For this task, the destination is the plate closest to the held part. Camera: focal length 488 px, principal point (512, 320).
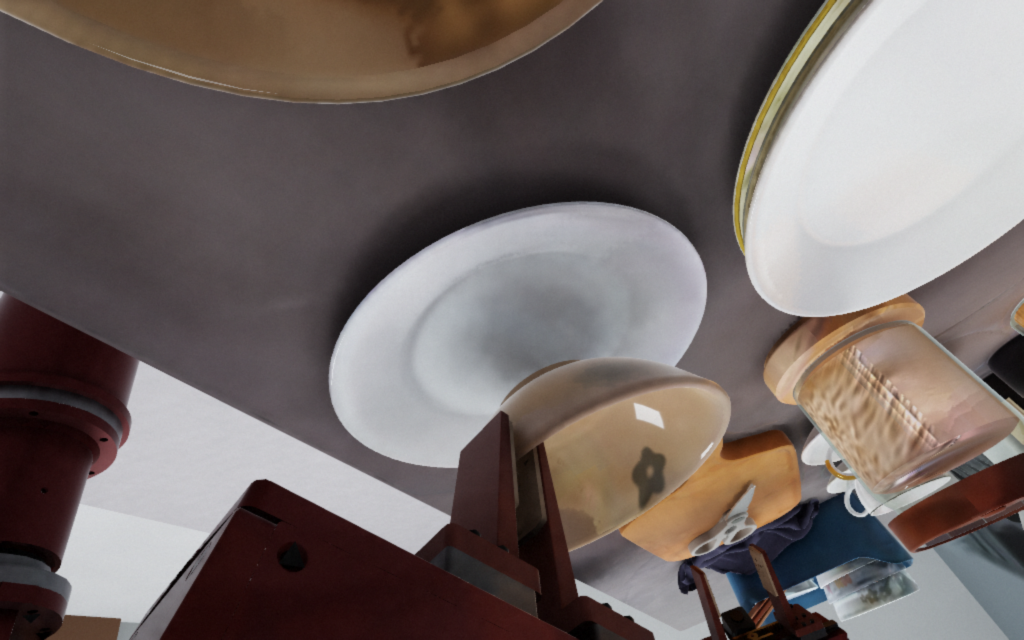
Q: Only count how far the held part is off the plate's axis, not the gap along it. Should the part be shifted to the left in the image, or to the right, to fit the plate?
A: It should be shifted to the left.
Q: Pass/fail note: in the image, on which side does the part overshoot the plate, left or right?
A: Right
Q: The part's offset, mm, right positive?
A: 2.8 mm
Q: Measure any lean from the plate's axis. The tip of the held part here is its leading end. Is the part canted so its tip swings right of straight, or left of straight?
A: Left
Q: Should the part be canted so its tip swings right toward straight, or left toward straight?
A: Right
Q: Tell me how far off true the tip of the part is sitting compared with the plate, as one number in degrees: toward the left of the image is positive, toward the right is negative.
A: 6.2°
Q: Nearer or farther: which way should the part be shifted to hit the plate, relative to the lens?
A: Nearer
